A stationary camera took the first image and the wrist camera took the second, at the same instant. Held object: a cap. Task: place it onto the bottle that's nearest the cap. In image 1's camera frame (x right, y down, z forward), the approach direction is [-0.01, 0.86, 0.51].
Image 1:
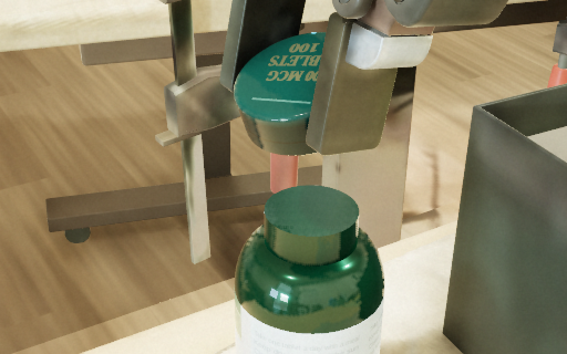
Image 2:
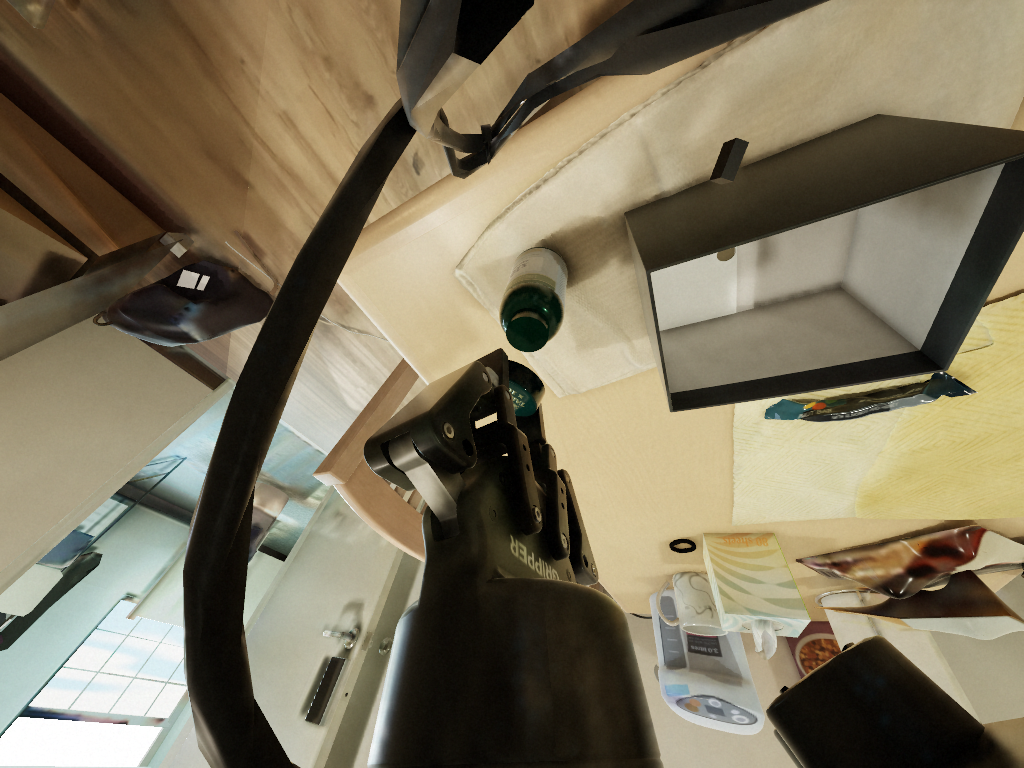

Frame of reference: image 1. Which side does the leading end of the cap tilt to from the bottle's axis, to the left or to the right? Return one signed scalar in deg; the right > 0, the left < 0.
16
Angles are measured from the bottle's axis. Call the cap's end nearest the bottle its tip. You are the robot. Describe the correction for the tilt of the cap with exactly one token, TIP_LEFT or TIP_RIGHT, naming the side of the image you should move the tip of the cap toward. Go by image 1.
TIP_LEFT
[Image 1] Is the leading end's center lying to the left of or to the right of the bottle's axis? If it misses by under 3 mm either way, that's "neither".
neither
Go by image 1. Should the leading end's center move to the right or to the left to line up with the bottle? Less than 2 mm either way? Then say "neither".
neither
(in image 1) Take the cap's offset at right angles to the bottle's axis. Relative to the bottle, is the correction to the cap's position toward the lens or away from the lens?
Away from the lens
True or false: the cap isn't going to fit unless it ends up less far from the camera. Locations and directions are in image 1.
False
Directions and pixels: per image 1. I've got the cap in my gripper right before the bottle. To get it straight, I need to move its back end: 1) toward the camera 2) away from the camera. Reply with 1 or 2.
2
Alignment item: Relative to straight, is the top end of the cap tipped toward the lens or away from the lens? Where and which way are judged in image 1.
The top end is tipped 12° toward the lens.
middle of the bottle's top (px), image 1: x=311, y=209
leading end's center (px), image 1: x=311, y=110
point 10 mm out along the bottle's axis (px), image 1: x=312, y=182
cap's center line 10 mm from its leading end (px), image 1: x=302, y=83
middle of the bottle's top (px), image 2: x=526, y=335
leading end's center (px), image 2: x=516, y=381
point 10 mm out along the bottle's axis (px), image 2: x=525, y=343
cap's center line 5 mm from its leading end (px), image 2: x=513, y=386
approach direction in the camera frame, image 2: [0.15, -0.68, 0.71]
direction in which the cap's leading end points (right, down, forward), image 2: [0.43, -0.74, 0.52]
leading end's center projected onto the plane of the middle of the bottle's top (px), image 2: x=524, y=344
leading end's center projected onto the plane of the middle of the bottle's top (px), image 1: x=308, y=223
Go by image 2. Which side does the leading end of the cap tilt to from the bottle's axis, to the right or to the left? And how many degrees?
right, 15°
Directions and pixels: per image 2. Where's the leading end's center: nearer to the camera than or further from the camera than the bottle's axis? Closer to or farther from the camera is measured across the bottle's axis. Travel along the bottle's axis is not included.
further
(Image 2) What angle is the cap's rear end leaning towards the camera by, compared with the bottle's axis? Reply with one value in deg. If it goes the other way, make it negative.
-13
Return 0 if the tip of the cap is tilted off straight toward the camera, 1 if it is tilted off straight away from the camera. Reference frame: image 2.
0
